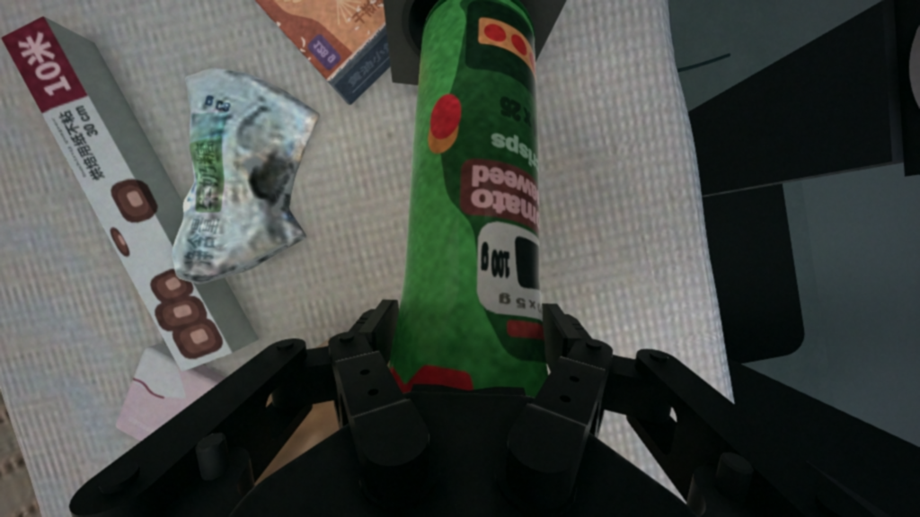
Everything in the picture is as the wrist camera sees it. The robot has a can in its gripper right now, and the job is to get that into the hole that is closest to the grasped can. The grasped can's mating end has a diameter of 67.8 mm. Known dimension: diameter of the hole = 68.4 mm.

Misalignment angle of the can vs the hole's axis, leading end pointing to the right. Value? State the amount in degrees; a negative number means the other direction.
1
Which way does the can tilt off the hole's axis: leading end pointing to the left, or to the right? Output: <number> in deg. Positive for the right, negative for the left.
1
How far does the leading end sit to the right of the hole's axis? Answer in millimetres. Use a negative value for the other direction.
9
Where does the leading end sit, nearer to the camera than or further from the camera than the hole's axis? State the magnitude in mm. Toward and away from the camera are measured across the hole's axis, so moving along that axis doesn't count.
nearer, 4 mm
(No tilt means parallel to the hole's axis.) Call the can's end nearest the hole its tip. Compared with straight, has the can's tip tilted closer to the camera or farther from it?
Farther from the camera.
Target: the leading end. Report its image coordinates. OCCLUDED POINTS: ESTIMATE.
[478, 43]
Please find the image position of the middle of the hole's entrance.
[463, 30]
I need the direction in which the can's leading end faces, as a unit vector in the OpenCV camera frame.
[0.04, -0.96, 0.28]
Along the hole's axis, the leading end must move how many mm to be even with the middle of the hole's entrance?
12 mm
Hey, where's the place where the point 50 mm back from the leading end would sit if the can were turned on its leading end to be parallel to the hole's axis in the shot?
[476, 120]
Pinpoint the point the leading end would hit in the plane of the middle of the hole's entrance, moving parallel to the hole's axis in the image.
[478, 26]
